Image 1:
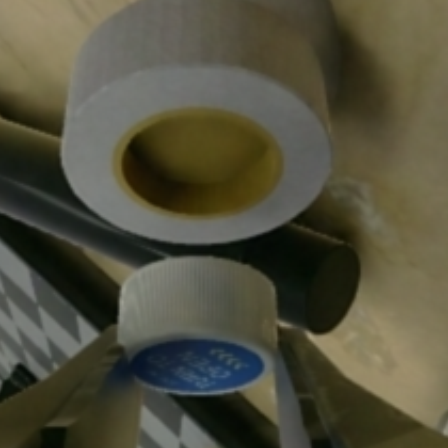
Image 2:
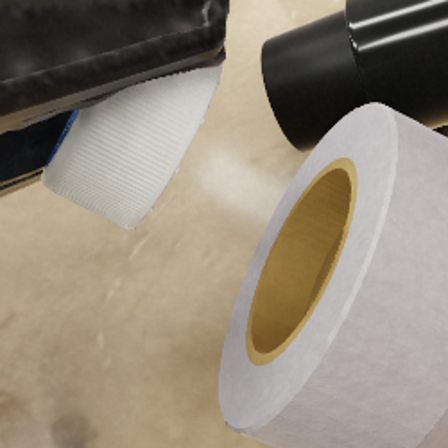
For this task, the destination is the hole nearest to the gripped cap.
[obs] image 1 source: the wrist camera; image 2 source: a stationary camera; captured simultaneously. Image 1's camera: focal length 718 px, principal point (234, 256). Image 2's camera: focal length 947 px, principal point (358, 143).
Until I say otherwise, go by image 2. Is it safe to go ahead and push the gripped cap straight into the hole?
Not yet. Shift the gripped cap 8.3 mm toward the bottom of the picture and 3.5 mm to the near side. Then slide it straight in.
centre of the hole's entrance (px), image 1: (198, 169)
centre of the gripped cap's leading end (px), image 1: (198, 295)
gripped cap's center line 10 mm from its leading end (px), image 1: (197, 341)
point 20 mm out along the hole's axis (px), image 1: (198, 250)
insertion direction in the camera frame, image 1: [-0.03, -0.83, 0.55]
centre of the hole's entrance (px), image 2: (299, 258)
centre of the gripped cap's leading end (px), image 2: (176, 142)
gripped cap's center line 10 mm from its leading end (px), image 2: (117, 111)
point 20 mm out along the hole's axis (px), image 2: (183, 206)
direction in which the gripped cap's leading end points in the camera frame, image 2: [0.84, 0.46, 0.30]
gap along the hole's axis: 24.7 mm
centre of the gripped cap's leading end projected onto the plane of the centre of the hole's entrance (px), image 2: (315, 208)
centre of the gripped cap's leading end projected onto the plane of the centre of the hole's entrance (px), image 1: (198, 196)
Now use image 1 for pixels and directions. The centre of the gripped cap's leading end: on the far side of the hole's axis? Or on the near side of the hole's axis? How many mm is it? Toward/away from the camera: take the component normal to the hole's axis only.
9.0 mm to the far side
